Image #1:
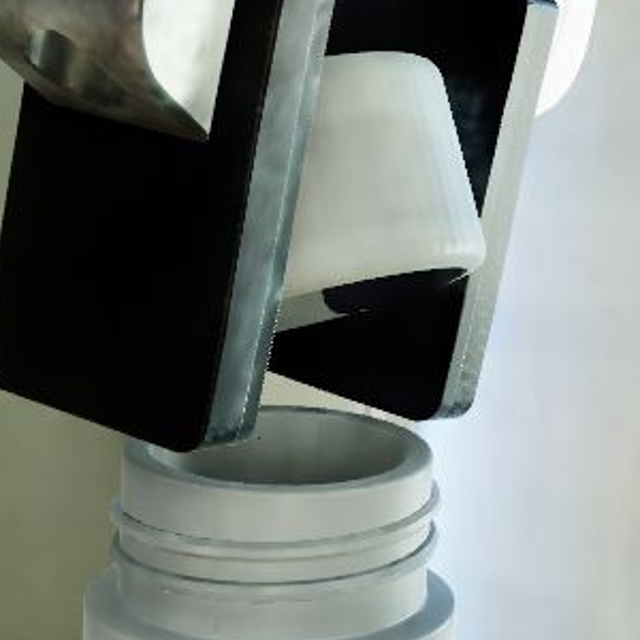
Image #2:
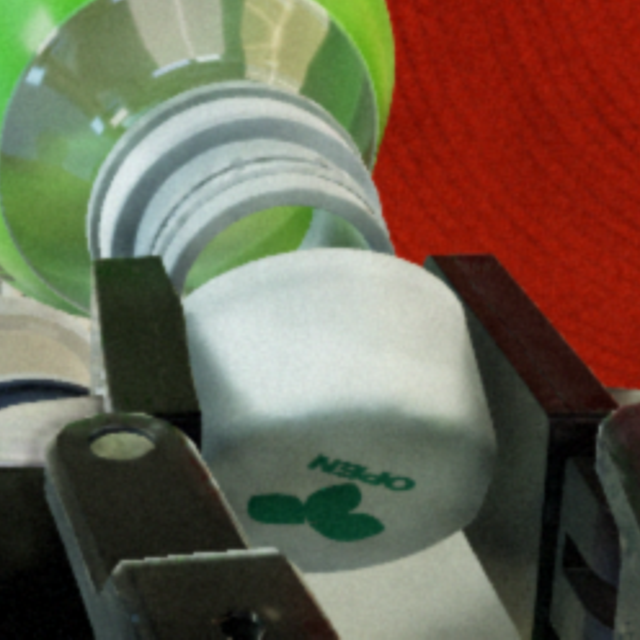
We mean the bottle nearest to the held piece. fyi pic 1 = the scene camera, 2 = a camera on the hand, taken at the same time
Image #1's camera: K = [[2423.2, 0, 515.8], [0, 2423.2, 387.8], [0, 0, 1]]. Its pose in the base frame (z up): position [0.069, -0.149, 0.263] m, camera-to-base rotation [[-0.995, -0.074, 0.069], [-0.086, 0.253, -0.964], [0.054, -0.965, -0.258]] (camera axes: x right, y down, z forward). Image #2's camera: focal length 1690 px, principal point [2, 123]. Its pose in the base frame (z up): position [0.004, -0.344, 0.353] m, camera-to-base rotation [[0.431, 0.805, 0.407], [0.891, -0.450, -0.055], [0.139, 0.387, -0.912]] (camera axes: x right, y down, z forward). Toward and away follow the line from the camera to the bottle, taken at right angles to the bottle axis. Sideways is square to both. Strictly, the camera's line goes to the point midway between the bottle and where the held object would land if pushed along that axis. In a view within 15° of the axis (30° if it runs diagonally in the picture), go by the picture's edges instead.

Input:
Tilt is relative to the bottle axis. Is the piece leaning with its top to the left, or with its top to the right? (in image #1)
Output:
Top to the left

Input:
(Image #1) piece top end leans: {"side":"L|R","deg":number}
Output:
{"side":"L","deg":15}

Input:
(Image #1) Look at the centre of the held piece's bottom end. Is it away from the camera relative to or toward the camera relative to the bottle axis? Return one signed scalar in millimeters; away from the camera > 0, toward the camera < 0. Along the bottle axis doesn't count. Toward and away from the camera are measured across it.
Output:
-0.3

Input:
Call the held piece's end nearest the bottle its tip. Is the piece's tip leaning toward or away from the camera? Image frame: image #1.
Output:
It's leaning toward the camera.
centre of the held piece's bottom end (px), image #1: [308, 309]
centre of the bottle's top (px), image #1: [278, 445]
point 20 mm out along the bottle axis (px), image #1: [286, 203]
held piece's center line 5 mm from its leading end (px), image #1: [294, 248]
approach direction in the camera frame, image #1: [-0.05, 0.96, 0.26]
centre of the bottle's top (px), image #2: [281, 299]
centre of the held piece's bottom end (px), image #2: [307, 340]
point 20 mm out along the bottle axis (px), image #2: [344, 404]
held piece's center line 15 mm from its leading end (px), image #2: [332, 476]
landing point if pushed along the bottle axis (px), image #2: [273, 284]
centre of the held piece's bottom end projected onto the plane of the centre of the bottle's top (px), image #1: [304, 446]

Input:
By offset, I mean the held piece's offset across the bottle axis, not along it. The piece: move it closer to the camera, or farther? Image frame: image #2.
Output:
Farther

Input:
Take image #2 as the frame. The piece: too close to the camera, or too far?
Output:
Too close
